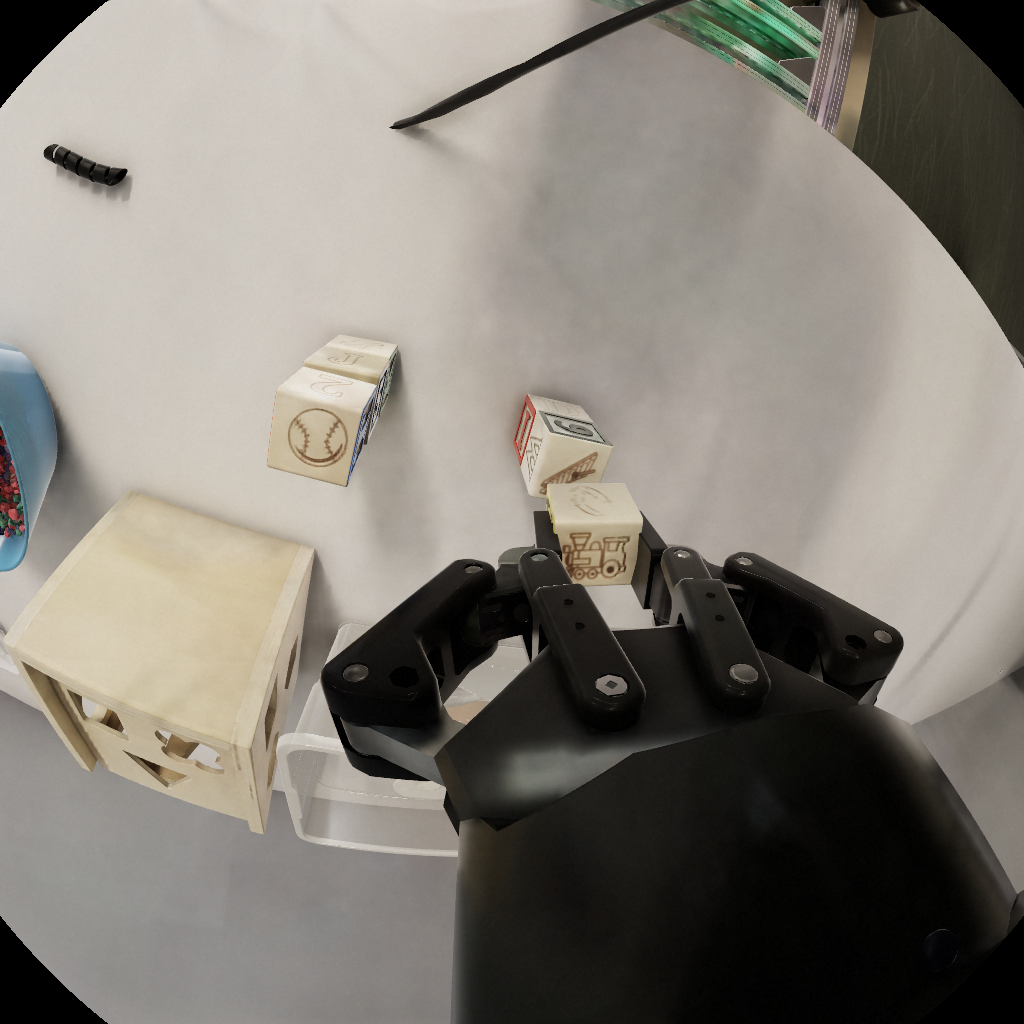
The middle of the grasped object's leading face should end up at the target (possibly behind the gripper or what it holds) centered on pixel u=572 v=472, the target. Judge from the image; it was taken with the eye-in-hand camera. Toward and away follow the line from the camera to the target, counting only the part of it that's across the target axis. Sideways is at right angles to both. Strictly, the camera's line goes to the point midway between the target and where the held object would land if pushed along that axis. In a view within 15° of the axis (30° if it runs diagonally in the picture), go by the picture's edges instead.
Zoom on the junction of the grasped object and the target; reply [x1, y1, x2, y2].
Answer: [450, 340, 680, 570]
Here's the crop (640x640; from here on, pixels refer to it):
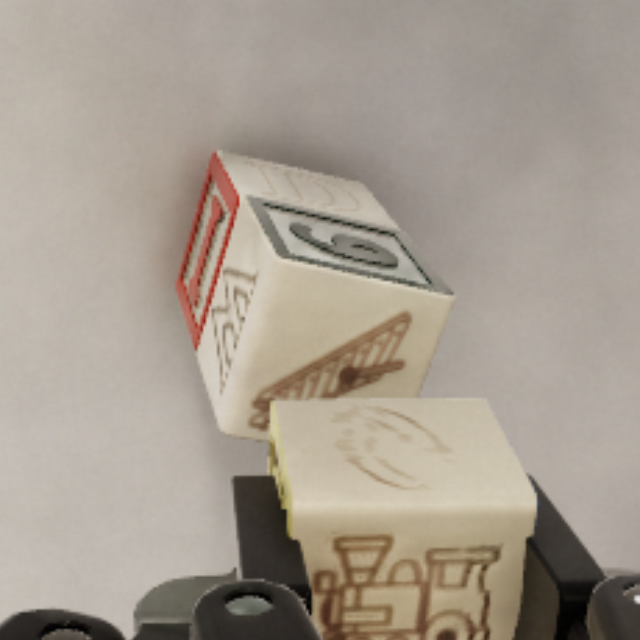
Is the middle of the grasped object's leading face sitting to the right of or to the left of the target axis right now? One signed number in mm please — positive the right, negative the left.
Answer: -3.4
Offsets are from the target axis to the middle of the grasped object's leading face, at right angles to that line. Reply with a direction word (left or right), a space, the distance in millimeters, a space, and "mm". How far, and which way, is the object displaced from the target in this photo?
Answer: left 3.4 mm
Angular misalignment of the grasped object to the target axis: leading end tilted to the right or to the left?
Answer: right
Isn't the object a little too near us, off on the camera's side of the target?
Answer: No
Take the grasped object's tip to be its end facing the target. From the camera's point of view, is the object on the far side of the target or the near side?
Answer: The far side
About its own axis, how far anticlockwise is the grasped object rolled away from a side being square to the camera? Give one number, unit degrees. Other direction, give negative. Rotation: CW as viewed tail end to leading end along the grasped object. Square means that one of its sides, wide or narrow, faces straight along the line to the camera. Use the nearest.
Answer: -19
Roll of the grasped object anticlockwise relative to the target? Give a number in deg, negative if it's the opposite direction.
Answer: +15
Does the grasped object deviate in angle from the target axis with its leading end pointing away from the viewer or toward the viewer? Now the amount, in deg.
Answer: away, 5 deg
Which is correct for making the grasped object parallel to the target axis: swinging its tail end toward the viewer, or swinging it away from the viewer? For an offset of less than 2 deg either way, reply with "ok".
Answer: away
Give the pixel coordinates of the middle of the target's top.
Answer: [339, 367]
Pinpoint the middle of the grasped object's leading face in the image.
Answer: [372, 484]
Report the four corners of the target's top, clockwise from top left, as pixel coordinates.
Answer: [276, 256], [460, 297], [394, 467], [219, 436]
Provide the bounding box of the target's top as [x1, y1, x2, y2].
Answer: [219, 256, 460, 467]
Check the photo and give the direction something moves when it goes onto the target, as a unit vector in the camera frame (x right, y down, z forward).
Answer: [-0.12, -0.53, 0.84]
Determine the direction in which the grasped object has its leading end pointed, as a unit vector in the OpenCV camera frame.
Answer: [-0.02, -0.49, 0.87]
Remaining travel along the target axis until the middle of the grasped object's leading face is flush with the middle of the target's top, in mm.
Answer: 21.7 mm
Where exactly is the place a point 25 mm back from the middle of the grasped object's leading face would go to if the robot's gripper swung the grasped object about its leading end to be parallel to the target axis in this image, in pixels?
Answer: [421, 589]
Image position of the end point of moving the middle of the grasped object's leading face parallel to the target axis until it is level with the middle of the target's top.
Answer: [336, 410]
